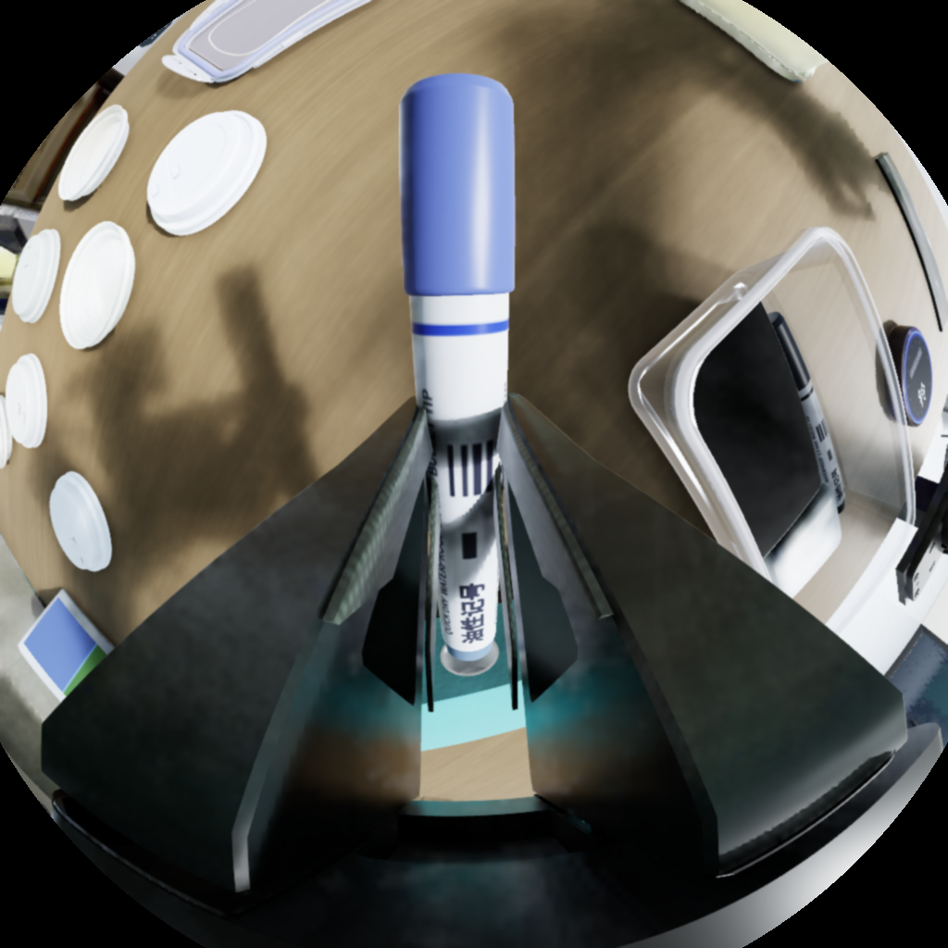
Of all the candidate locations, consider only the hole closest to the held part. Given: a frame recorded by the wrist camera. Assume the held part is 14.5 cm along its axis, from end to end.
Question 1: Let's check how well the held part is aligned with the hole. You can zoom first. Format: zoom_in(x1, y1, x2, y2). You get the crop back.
zoom_in(330, 480, 570, 720)
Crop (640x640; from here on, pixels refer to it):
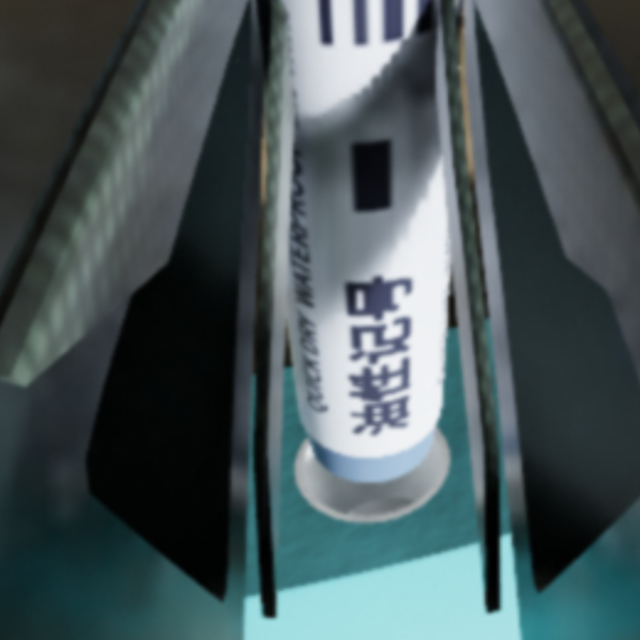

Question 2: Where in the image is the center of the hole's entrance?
(371, 462)

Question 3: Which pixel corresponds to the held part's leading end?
(371, 439)

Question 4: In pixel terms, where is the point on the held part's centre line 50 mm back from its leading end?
(359, 144)

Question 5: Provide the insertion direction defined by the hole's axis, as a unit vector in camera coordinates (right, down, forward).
[0.10, 0.86, 0.51]

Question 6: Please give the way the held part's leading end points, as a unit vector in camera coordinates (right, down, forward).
[0.01, 0.85, 0.52]

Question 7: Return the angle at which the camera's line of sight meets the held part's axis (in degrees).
32.4°

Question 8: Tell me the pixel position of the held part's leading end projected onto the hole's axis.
(363, 420)

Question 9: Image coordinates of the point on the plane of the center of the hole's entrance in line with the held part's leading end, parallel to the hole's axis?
(380, 480)

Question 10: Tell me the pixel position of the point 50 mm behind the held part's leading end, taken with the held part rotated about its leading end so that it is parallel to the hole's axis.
(314, 140)

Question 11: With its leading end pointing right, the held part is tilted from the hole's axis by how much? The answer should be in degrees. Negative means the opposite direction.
-4.6

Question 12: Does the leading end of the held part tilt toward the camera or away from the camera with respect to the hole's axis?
away

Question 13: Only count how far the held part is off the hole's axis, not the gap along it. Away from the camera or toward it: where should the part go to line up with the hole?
Away from it

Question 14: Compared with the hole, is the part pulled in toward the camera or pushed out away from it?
Pulled in
